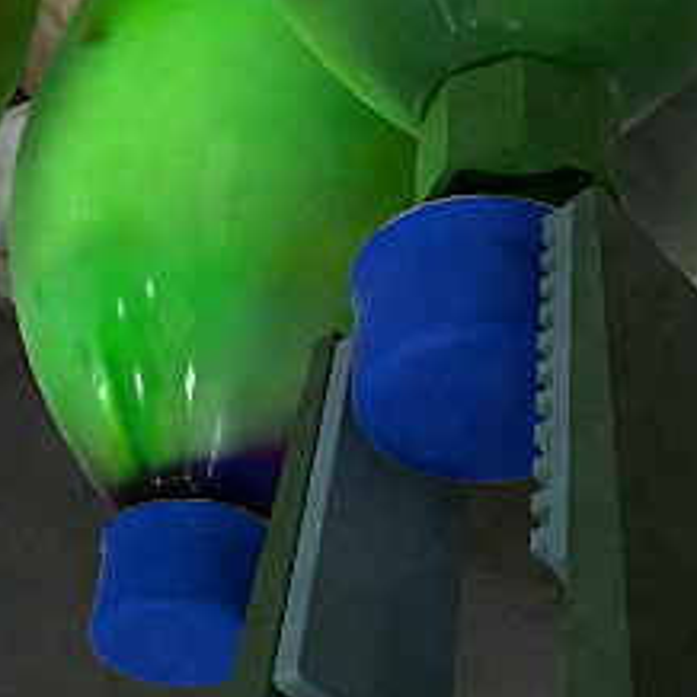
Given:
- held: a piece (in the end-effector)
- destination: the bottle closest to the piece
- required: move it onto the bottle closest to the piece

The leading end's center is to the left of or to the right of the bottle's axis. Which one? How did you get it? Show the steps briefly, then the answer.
Leading end at [482, 285], bottle at [521, 219]
Gap along the axis ≈ 4.6 mm
Pushed straight on, it lands at [482, 255]
Its miss has a component of 39.2 px to the left
Scale that way ≈ 8.35 px/mm
Offset = 39.2 / 8.35 = 4.7 mm
=> Left
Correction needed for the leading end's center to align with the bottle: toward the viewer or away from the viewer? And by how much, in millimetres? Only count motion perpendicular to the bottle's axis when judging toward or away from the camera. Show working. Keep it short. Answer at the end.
Leading end at [482, 285], bottle at [521, 219]
Gap along the axis ≈ 4.6 mm
Pushed straight on, it lands at [482, 255]
Its miss has a component of 36.0 px away from the viewer
Scale that way ≈ 5.6 px/mm
Offset = 36.0 / 5.6 = 6.4 mm
=> Toward, 6.4 mm
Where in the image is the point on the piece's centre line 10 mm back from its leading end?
[484, 353]
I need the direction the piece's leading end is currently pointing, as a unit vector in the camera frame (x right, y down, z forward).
[-0.02, -0.68, 0.73]
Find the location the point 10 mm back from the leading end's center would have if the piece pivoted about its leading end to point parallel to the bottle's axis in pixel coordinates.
[482, 352]
